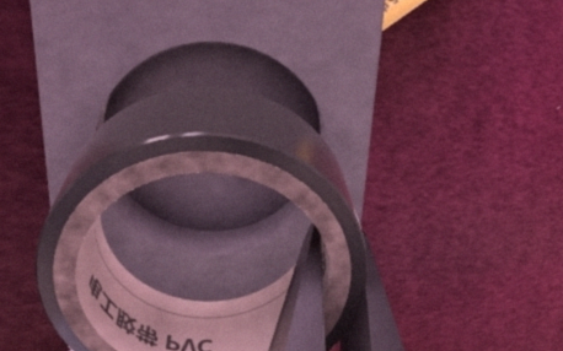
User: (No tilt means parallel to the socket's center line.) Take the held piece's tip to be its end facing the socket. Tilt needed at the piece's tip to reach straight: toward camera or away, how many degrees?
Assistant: Away, 4°

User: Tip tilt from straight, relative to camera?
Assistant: 4° toward the camera.

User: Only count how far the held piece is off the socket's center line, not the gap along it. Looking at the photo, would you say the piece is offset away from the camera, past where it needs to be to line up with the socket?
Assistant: Yes
